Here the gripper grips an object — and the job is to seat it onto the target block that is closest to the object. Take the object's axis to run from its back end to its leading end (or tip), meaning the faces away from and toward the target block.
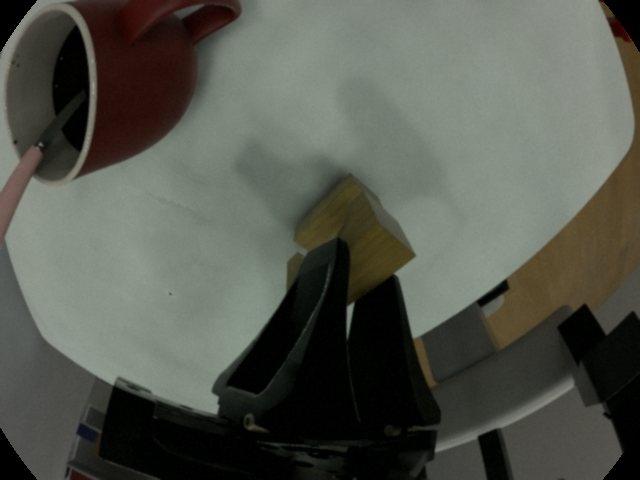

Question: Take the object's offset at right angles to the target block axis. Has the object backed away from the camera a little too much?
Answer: No
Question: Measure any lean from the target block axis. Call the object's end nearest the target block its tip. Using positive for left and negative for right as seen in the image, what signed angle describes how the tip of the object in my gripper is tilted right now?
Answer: 3°
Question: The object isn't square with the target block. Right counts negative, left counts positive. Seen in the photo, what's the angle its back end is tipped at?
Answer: -3°
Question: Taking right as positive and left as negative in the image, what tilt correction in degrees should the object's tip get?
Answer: 3°
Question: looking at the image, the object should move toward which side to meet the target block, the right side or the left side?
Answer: the left side
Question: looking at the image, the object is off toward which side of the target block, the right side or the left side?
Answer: the right side
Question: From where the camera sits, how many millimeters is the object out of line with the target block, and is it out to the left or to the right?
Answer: 1.4 mm, to the right
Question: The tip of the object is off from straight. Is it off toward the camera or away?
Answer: toward
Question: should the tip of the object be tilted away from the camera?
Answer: yes
